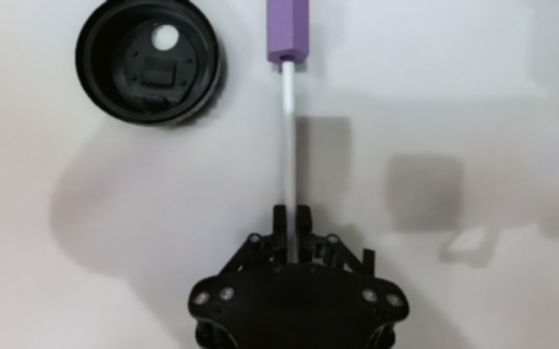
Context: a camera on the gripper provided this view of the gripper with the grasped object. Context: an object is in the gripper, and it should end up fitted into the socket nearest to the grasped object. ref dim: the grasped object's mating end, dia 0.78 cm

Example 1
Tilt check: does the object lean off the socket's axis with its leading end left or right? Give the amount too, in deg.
0 deg

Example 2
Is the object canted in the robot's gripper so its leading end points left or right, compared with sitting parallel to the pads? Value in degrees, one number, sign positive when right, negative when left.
-2

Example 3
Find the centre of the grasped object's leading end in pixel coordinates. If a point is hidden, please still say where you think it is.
(288, 63)

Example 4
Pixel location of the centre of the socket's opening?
(287, 57)

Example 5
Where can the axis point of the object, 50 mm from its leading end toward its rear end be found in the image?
(288, 143)

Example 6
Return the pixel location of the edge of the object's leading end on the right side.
(294, 63)

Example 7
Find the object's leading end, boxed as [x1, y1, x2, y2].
[282, 61, 294, 65]

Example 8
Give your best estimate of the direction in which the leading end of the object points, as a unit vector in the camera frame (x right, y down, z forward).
[-0.01, -1.00, -0.04]

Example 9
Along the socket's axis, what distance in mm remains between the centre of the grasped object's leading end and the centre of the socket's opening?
3.0 mm

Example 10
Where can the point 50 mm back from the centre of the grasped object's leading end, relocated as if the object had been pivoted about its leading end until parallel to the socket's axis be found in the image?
(288, 143)

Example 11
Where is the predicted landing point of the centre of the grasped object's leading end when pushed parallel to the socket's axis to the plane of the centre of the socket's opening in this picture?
(288, 59)
